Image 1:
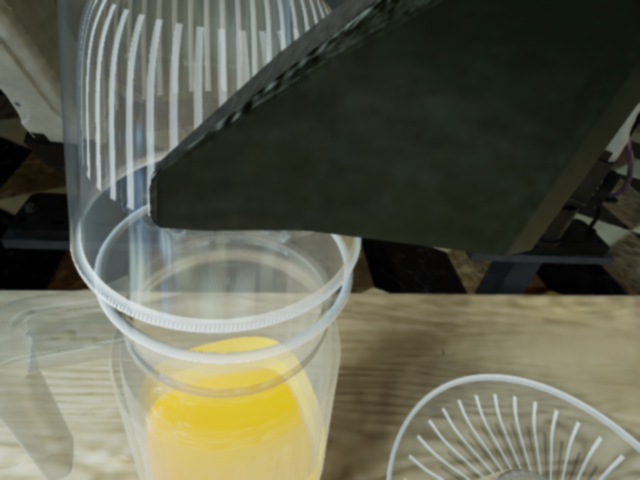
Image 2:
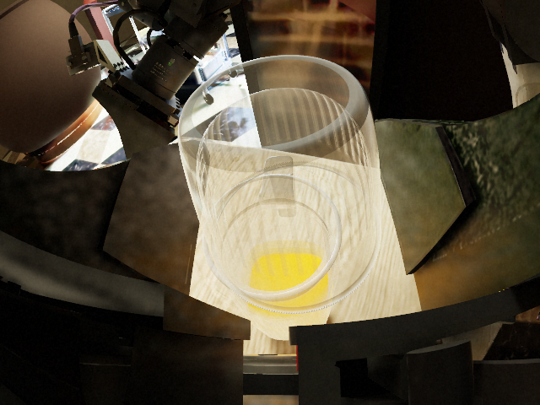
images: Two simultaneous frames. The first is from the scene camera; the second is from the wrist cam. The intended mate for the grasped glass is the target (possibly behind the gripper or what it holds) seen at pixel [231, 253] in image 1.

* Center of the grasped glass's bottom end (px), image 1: (226, 220)
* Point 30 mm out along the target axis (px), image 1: (232, 167)
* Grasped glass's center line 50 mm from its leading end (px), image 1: (223, 62)
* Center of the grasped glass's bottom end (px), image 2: (294, 227)
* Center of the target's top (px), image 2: (269, 228)
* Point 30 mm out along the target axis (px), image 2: (260, 195)
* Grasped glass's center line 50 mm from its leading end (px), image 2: (281, 159)
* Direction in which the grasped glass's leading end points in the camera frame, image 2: [0.17, 0.57, 0.81]
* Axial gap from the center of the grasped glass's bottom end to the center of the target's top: 2.5 mm
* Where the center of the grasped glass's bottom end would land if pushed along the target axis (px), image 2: (294, 230)
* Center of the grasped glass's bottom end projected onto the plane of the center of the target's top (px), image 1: (226, 226)
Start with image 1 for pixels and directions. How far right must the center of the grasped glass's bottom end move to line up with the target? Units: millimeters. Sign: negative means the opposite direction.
1.7
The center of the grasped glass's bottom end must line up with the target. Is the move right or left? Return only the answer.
Right
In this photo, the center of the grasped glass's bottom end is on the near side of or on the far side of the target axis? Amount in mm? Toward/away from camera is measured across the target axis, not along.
Far side, 13.0 mm
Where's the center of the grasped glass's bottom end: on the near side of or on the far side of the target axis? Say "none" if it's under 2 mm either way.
Far side
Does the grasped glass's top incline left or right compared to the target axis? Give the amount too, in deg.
Left, 0.7°
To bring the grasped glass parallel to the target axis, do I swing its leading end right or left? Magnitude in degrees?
Left, 0.7°
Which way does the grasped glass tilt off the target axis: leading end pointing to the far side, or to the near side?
Far side
